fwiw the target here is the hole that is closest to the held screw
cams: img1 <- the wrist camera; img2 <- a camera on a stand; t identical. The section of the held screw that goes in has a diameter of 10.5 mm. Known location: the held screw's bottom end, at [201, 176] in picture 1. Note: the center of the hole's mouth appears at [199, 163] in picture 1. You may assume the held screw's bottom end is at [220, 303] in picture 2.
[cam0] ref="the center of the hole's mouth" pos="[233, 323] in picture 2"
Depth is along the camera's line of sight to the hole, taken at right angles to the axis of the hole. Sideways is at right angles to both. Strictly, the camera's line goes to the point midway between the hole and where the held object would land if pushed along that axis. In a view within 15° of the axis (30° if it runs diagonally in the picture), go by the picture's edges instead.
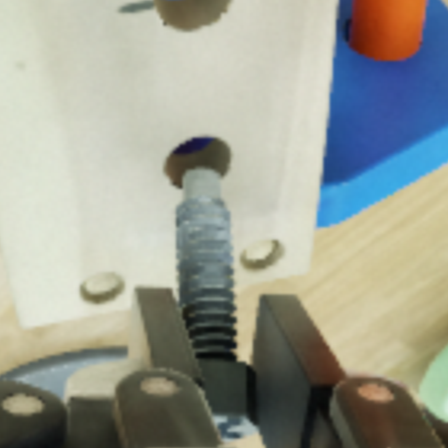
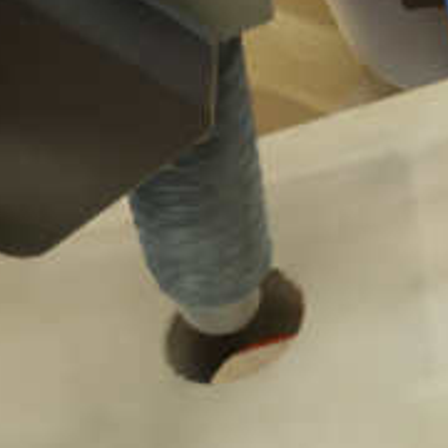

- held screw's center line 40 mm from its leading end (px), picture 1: [208, 368]
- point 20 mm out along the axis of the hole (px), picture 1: [226, 236]
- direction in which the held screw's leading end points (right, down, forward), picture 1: [0.06, -0.91, 0.40]
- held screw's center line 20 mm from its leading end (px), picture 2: [191, 168]
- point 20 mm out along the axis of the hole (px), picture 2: [146, 171]
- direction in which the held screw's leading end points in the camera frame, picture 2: [-0.03, 0.52, 0.86]
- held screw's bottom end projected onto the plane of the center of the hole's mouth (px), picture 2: [234, 327]
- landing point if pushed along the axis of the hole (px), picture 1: [196, 164]
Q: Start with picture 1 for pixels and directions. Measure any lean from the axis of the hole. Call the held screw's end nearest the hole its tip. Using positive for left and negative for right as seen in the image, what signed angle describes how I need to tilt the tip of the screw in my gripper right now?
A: 15°
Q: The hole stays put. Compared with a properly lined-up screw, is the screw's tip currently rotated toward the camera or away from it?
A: The tip is rotated 11° toward the camera.
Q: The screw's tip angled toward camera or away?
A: toward
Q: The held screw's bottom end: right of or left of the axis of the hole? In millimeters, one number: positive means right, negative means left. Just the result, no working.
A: -0.5
